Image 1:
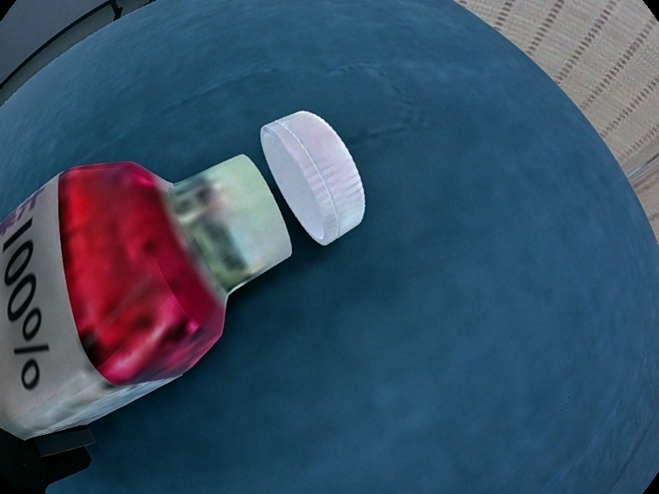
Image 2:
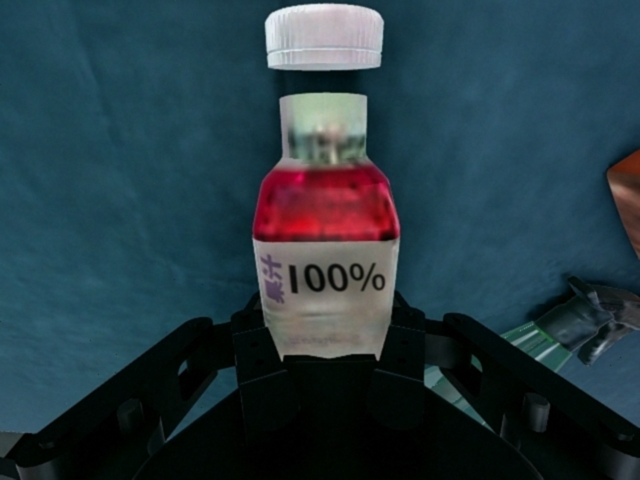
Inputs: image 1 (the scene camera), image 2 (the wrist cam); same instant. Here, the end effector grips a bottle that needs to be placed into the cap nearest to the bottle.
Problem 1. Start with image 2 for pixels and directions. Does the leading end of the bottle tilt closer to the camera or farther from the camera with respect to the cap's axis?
Farther
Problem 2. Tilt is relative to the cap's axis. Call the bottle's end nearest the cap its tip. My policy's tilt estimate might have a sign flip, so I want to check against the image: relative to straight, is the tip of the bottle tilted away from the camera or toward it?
The tip is tilted away from the camera.
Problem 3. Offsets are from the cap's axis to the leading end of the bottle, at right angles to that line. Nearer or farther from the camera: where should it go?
nearer
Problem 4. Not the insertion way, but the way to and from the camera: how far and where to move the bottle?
2.2 mm closer to the camera
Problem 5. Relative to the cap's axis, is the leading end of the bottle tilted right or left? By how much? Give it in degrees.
1° left
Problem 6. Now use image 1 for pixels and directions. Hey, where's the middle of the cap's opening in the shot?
[291, 187]
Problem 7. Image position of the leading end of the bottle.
[263, 206]
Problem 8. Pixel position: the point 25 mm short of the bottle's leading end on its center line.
[187, 246]
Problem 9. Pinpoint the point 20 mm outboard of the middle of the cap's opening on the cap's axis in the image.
[231, 221]
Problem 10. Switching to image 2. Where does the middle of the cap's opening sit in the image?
[324, 66]
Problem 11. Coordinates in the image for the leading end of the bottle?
[323, 98]
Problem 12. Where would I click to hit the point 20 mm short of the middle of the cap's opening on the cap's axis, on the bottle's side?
[323, 127]
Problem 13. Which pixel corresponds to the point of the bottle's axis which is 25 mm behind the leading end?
[324, 165]
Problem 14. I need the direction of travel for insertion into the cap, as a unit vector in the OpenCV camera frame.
[0.00, -0.85, -0.53]
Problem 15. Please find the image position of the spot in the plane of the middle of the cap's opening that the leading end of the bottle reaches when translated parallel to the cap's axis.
[323, 67]
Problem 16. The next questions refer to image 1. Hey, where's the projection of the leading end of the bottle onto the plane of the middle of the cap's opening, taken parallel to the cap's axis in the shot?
[292, 190]
